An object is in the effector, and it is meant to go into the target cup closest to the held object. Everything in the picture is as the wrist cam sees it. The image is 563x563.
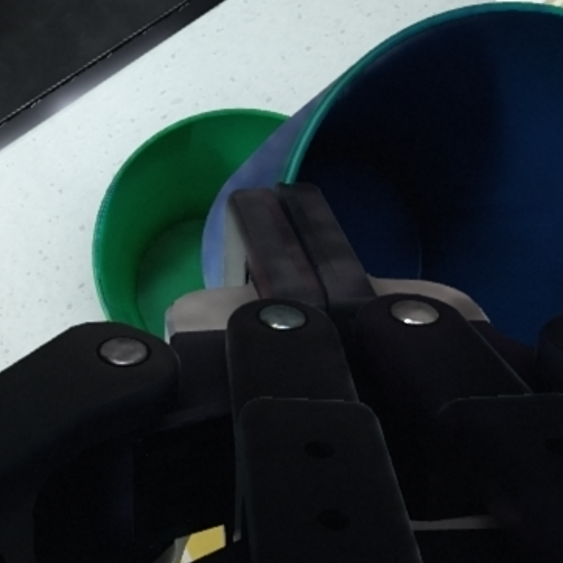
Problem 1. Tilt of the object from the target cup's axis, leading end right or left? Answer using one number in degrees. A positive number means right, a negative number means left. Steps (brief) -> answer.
Leading end at (313, 256)
50 mm back along its center line: (422, 260)
If it were straight, that would be at (372, 215)
The difference has a component of 49.4 px right
At about 5.72 px/mm, that's 49.4 / 5.72 = 8.6 mm
Its tail end leans asin(8.6 / 50) = 10° that way, so its leading end points left
Answer: -10
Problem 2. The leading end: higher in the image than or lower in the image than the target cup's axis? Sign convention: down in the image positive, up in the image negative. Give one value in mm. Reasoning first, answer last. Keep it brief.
Leading end at (313, 256), target cup at (245, 255)
Gap along the axis ≈ 39.3 mm
Pushed straight in, it lands at (280, 278)
Its miss has a component of 23.8 px down in the image
Scale that way ≈ 3.9 px/mm
Offset = 23.8 / 3.9 = 6.1 mm
Answer: 6.1
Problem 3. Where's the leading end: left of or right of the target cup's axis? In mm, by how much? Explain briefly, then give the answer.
Leading end at (313, 256), target cup at (245, 255)
Gap along the axis ≈ 39.3 mm
Pushed straight in, it lands at (280, 278)
Its miss has a component of 33.9 px right
Scale that way ≈ 3.94 px/mm
Offset = 33.9 / 3.94 = 8.6 mm
Answer: Right, 8.6 mm
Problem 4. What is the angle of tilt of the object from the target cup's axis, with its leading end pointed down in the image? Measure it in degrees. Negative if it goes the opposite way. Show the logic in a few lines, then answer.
Leading end at (313, 256)
50 mm back along its center line: (422, 260)
If it were straight, that would be at (372, 215)
The difference has a component of 43.4 px down in the image
At about 5.61 px/mm, that's 43.4 / 5.61 = 7.7 mm
Its tail end leans asin(7.7 / 50) = 9° that way, so its leading end points up in the image
Answer: -9
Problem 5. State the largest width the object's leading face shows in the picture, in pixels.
235 px
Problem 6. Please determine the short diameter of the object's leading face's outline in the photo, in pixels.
222 px
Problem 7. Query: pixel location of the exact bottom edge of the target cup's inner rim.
(253, 407)
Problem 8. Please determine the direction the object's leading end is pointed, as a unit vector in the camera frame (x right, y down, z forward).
[-0.13, 0.08, 0.99]
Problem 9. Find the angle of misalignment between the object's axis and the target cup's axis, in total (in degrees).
13°
